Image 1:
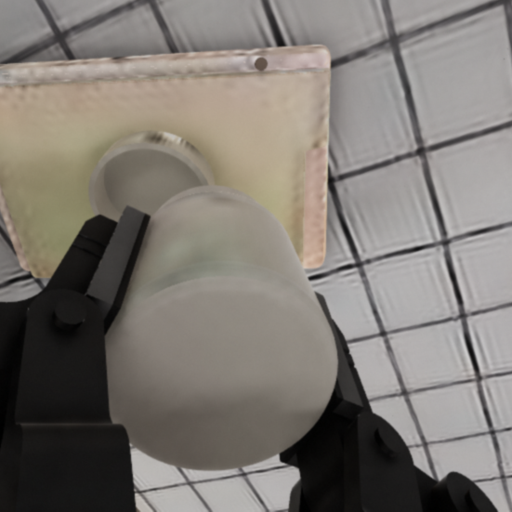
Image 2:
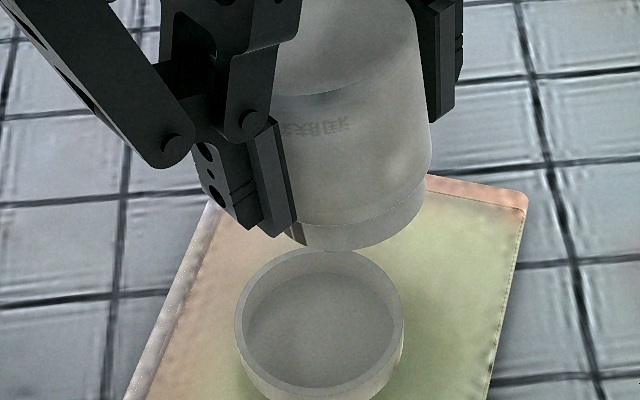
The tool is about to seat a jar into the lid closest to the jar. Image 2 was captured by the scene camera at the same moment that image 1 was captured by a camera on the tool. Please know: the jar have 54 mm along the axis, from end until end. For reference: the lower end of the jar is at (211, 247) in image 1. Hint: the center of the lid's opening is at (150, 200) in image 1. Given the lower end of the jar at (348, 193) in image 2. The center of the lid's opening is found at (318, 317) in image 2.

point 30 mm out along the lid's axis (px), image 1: (128, 250)
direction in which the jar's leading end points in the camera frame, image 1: [-0.07, -0.27, 0.96]
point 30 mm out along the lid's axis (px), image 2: (310, 259)
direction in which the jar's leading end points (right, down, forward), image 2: [0.17, 0.70, 0.70]
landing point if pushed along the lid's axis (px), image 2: (351, 244)
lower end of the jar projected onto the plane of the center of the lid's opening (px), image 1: (217, 204)
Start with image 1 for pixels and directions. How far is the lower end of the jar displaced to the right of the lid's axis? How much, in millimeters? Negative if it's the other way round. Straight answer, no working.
+24.6
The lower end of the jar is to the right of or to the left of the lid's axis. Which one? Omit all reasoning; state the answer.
right
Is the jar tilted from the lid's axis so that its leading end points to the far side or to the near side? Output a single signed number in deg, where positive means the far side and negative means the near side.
+11
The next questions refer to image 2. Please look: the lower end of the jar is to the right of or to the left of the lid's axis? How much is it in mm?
right, 11.6 mm
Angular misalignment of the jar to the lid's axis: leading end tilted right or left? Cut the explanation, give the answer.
right
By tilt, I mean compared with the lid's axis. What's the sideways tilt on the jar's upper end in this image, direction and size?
Left, 5°
